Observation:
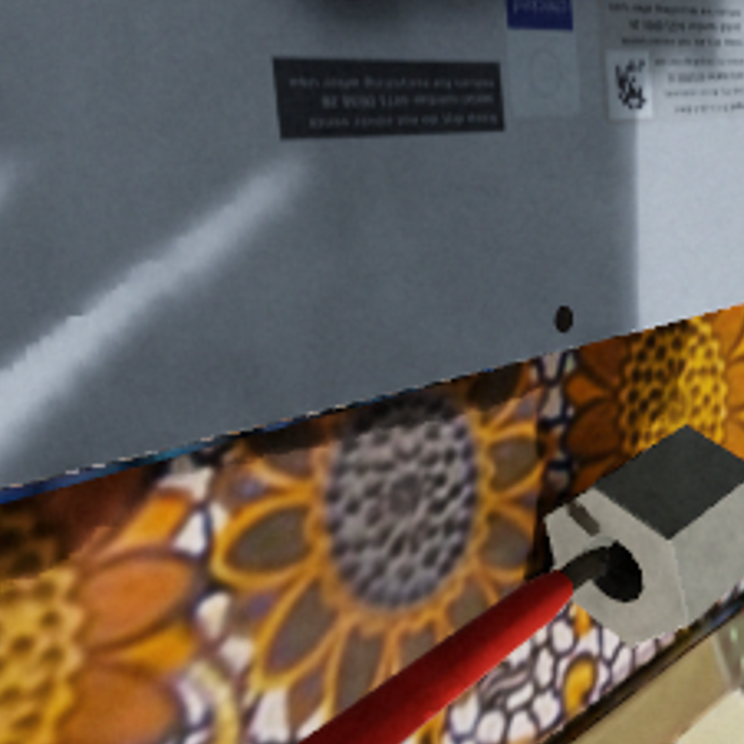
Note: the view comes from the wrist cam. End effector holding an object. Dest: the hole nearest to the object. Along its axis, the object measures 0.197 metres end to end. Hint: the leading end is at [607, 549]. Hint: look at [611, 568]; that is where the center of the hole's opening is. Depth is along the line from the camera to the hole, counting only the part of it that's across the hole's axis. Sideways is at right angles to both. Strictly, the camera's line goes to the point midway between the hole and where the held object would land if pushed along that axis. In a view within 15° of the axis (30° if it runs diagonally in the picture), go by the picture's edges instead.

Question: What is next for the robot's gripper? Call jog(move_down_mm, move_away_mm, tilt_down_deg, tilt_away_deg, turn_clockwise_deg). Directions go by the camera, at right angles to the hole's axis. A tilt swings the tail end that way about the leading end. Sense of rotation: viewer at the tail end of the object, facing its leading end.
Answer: jog(2.6, 2.4, 1, 10, 0)
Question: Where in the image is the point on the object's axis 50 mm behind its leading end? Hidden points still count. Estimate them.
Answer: [399, 696]
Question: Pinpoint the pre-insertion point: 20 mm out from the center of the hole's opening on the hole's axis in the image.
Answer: [530, 630]
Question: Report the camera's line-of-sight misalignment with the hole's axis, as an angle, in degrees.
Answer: 49°
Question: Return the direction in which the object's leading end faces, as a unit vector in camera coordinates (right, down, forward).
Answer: [0.69, -0.19, 0.69]
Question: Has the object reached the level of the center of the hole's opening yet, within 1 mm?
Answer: yes
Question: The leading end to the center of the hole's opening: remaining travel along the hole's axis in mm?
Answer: 0.3 mm
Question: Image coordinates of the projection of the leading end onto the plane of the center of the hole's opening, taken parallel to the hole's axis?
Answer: [609, 548]
